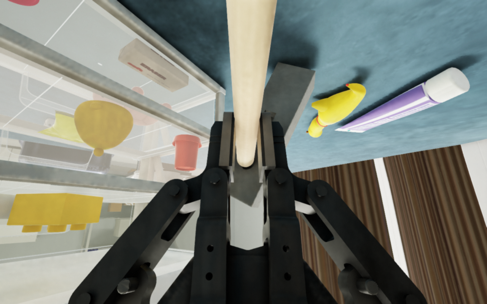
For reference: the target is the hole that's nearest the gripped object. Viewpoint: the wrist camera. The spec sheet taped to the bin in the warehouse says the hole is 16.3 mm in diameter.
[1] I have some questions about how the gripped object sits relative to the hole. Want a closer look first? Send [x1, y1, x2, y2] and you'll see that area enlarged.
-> [180, 110, 280, 210]
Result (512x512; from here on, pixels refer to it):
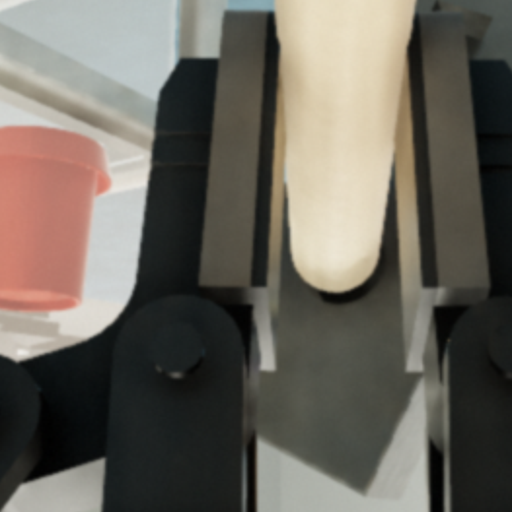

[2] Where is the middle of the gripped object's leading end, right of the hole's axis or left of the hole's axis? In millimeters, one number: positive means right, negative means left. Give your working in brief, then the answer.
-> Leading end at [335, 255], hole at [340, 259]
Gap along the axis ≈ 4.1 mm
Pushed straight in, it lands at [340, 260]
Its miss has a component of 0.3 px right
Scale that way ≈ 5.43 px/mm
Offset = 0.3 / 5.43 = 0.1 mm
=> +0.1

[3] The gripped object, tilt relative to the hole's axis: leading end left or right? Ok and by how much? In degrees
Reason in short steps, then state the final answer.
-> Leading end at [335, 255]
50 mm back along its center line: [339, 117]
If it were straight, that would be at [235, 162]
The difference has a component of 99.0 px right
At about 7.34 px/mm, that's 99.0 / 7.34 = 13.5 mm
Its rear end leans asin(13.5 / 50) = 16° that way, so its leading end points left
=> Left, 16°

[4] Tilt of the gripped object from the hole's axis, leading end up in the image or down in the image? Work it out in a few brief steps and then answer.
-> Leading end at [335, 255]
50 mm back along its center line: [339, 117]
If it were straight, that would be at [235, 162]
The difference has a component of 41.3 px up in the image
At about 7.14 px/mm, that's 41.3 / 7.14 = 5.8 mm
Its rear end leans asin(5.8 / 50) = 7° that way, so its leading end points down in the image
=> Down
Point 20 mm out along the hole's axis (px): [309, 229]
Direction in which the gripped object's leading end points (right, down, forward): [0.00, 0.40, 0.92]
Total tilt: 17°
